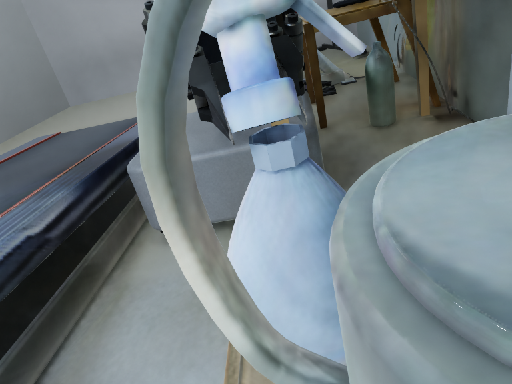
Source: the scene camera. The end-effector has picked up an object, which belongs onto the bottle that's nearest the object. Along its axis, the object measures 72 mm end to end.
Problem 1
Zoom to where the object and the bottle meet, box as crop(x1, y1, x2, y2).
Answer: crop(120, 0, 390, 270)
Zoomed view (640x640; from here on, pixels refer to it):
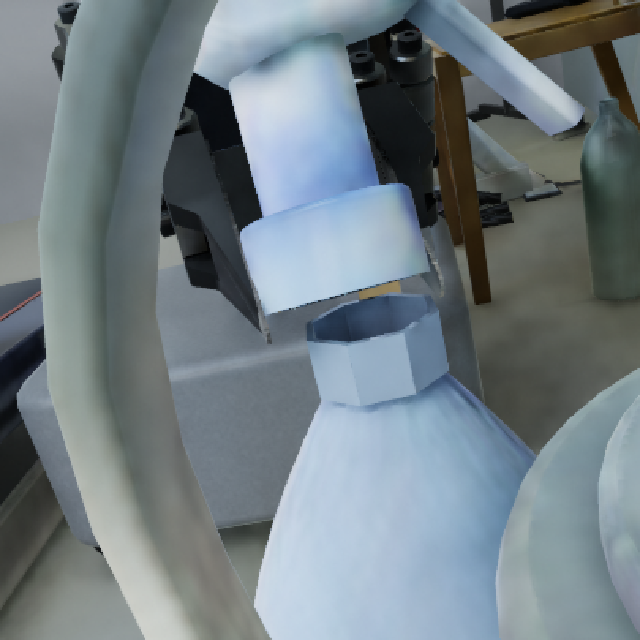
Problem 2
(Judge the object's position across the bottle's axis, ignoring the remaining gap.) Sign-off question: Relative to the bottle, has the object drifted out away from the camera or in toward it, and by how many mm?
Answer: In toward the camera, 2.7 mm
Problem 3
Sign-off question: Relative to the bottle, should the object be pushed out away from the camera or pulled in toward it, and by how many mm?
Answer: Out away from the camera, 2.7 mm
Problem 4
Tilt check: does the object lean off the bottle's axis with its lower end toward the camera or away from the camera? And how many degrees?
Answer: Toward, 17°
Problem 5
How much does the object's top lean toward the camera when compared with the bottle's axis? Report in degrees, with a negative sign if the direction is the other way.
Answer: -17
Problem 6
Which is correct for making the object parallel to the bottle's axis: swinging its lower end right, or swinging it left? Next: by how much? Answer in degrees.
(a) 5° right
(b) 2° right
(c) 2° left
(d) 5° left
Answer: c
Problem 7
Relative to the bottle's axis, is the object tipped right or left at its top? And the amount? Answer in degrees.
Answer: Left, 2°
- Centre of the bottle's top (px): (369, 317)
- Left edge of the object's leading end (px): (261, 316)
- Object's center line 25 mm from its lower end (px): (310, 158)
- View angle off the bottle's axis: 71°
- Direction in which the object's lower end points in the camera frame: [0.26, 0.95, 0.16]
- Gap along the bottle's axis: 6.4 mm
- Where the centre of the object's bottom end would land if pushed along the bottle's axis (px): (352, 326)
